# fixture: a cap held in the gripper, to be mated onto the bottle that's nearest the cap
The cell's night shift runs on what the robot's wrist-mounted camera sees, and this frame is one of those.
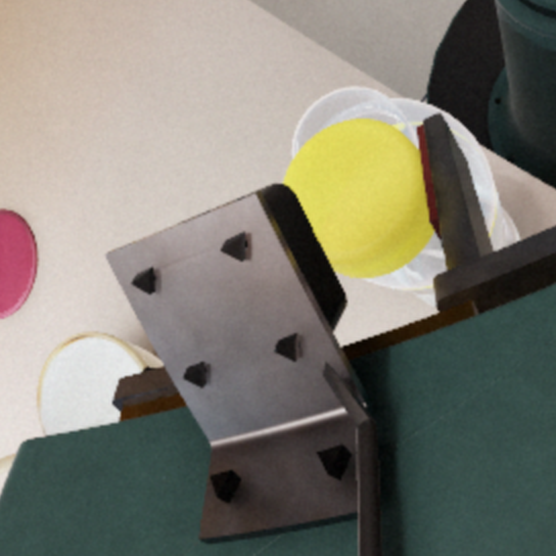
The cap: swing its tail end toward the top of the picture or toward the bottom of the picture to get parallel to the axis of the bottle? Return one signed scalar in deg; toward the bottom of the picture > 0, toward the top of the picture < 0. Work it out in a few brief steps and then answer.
Leading end at (371, 207)
10 mm back along its center line: (356, 195)
If it were straight, that would be at (360, 198)
The difference has a component of 4.1 px toward the top of the picture
At about 3.72 px/mm, that's 4.1 / 3.72 = 1.1 mm
Its tail end leans asin(1.1 / 10) = 6° that way, so its leading end points toward the bottom of the picture
Final answer: 6
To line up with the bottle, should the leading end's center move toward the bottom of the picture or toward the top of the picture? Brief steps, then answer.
Leading end at (371, 207), bottle at (348, 143)
Gap along the axis ≈ 11.3 mm
Pushed straight on, it lands at (382, 215)
Its miss has a component of 74.5 px toward the bottom of the picture
Scale that way ≈ 3.27 px/mm
Offset = 74.5 / 3.27 = 22.8 mm
Final answer: Up
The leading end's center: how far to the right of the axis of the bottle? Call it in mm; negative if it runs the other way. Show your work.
Leading end at (371, 207), bottle at (348, 143)
Gap along the axis ≈ 11.3 mm
Pushed straight on, it lands at (382, 215)
Its miss has a component of 34.2 px to the right
Scale that way ≈ 3.28 px/mm
Offset = 34.2 / 3.28 = 10.4 mm
Final answer: 10.4
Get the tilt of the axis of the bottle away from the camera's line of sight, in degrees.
25
